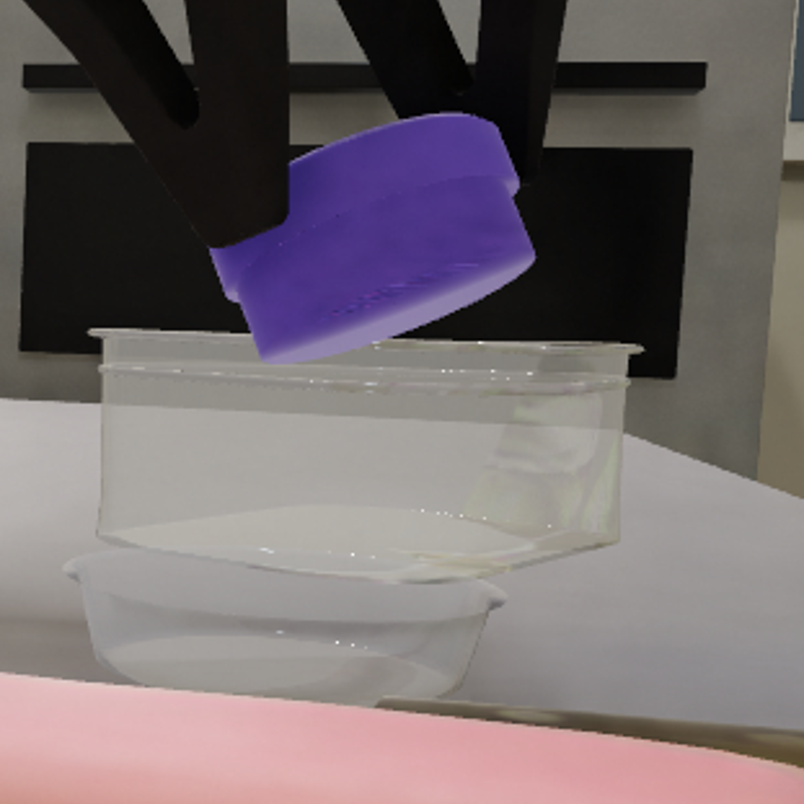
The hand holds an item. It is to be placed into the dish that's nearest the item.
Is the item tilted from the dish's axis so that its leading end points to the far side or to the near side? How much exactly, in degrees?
near side, 11 degrees
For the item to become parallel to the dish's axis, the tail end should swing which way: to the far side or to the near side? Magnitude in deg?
near side, 11 degrees
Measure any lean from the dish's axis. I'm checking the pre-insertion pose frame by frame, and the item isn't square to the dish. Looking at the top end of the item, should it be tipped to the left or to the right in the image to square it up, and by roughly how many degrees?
To the right, about 23°
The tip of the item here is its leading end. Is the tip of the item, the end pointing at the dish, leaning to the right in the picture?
Yes
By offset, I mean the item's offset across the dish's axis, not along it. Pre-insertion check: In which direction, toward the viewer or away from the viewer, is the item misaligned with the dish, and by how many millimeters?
Toward the viewer, 3.4 mm
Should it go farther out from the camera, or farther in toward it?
Farther out from the camera, 3.4 mm.
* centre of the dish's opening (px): (279, 580)
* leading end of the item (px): (395, 309)
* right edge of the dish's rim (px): (495, 595)
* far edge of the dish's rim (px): (287, 551)
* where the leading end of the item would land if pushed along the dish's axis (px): (378, 591)
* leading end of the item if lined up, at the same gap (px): (294, 306)
